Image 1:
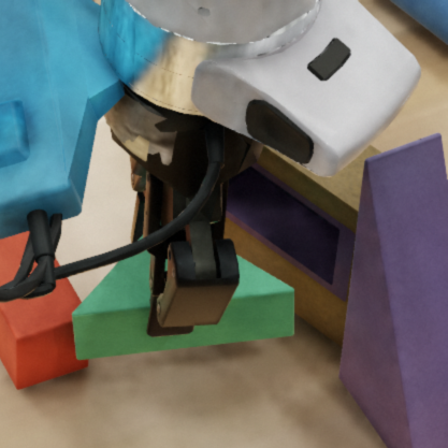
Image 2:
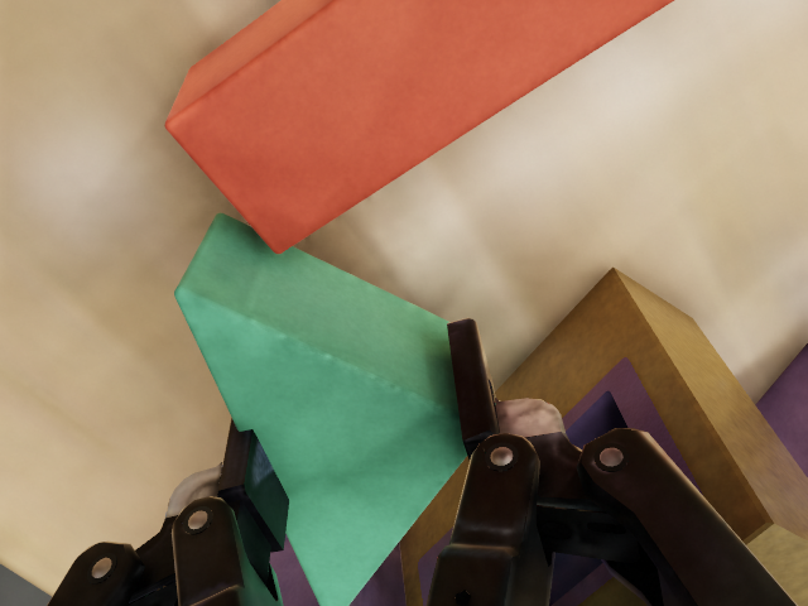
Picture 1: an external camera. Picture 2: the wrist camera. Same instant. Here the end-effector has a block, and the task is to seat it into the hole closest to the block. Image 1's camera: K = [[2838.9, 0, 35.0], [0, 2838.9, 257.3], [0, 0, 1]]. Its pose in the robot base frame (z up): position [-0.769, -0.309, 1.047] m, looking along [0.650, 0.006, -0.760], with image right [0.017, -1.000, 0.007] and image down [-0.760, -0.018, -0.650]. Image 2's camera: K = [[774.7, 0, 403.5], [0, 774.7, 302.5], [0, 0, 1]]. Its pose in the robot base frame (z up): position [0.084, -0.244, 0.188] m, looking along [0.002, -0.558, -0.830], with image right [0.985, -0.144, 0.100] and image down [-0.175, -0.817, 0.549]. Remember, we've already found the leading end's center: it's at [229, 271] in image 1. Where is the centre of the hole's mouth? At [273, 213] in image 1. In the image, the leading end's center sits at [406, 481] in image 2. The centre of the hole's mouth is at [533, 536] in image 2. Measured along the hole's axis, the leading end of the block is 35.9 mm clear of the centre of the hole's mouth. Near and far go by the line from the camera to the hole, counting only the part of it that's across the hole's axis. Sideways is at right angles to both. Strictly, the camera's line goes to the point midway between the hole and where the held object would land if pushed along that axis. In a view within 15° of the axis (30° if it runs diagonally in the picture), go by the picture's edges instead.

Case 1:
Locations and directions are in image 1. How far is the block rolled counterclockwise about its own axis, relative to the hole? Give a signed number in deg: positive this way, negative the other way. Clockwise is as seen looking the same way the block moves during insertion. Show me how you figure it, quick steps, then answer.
Across its leading end, its midline runs from [165, 233] to [295, 310]
Matched to the hole, that would run from [165, 234] to [295, 310]
So it's rolled about 0°
Answer: 0
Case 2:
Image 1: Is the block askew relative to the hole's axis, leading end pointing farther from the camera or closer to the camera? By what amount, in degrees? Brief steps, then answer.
If it were straight, the block would be seen about 59° from end-on
It's seen about 63° from end-on
Its rear end leans 63 - 59 = 4° farther from the camera, so its leading end points closer to the camera
Answer: closer, 4 degrees
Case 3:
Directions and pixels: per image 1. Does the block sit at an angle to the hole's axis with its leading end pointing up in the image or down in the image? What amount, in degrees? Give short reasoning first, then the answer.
Leading end at [229, 271]
50 mm back along its center line: [164, 346]
If it were straight, that would be at [155, 331]
The difference has a component of 17.2 px down in the image
At about 2.21 px/mm, that's 17.2 / 2.21 = 7.8 mm
Its rear end leans asin(7.8 / 50) = 9° that way, so its leading end points up in the image
Answer: up, 9 degrees
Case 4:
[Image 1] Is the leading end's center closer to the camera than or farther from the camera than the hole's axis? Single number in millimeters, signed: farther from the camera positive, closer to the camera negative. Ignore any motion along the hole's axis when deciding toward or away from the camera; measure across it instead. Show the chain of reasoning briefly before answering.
Image 1: leading end at [229, 271], hole at [273, 213]
Image 2: leading end at [406, 481], hole at [533, 536]
Let g be the gap along the axis, d the offset away from image 1's camera, and s the offset downward in image 1
s ≈ 8.5 mm
In image 1 it looks 32.5 mm out along the axis: 0.85 g + 0.53 d = 32.5
In image 2 it looks -0.3 mm across the axis (down is positive): -0.92 d + 0.39 s = -0.3
Solving: g = 35.8 mm, d = 3.9 mm
Answer: 3.9
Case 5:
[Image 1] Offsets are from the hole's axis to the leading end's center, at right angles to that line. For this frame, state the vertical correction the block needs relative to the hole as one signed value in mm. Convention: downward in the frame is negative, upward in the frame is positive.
+8.5 mm
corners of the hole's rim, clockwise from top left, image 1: [215, 140], [340, 228], [332, 286], [210, 198]
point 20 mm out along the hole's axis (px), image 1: [244, 236]
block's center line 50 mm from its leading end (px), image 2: [223, 402]
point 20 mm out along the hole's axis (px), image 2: [473, 511]
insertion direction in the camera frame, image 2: [0.81, 0.44, 0.39]
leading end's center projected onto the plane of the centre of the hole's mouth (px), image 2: [513, 527]
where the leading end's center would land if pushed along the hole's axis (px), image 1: [281, 230]
